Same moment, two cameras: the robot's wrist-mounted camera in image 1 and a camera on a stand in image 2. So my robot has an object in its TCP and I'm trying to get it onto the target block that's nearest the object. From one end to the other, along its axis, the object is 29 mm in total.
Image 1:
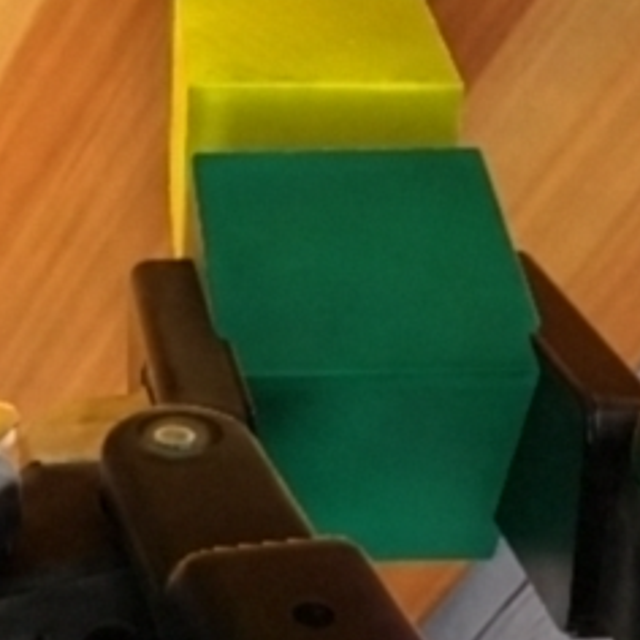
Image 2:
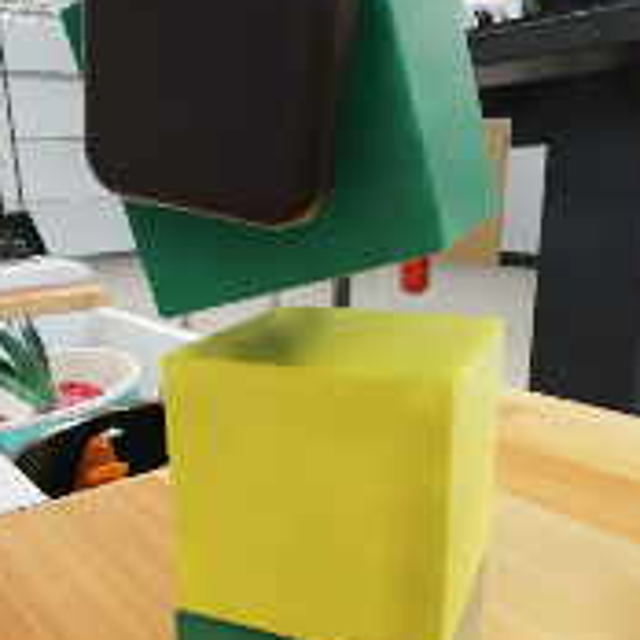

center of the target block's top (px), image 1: (317, 207)
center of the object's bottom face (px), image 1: (319, 248)
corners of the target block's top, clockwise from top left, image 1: (186, 85), (467, 86), (439, 321), (178, 319)
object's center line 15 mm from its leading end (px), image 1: (343, 358)
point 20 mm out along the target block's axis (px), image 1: (340, 308)
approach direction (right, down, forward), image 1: [0.04, -0.46, 0.89]
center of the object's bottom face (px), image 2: (342, 261)
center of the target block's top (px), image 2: (346, 333)
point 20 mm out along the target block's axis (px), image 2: (346, 136)
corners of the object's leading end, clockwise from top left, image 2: (158, 322), (280, 267), (502, 208), (446, 252)
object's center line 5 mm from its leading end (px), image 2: (329, 215)
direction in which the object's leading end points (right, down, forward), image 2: [0.28, 0.93, 0.23]
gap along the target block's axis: 8 mm
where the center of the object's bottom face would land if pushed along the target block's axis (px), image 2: (342, 331)
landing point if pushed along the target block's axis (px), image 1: (311, 212)

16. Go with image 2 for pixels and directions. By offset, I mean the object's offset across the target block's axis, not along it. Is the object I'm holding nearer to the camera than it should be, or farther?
It's farther than it should be.

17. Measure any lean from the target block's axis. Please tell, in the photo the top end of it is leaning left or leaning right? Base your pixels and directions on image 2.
left

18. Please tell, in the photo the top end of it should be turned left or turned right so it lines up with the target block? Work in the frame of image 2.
right

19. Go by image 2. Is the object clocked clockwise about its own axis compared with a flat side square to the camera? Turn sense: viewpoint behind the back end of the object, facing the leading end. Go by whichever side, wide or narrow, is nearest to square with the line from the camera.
yes

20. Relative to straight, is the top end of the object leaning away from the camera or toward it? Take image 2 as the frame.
It leans 2 degrees away from the camera.
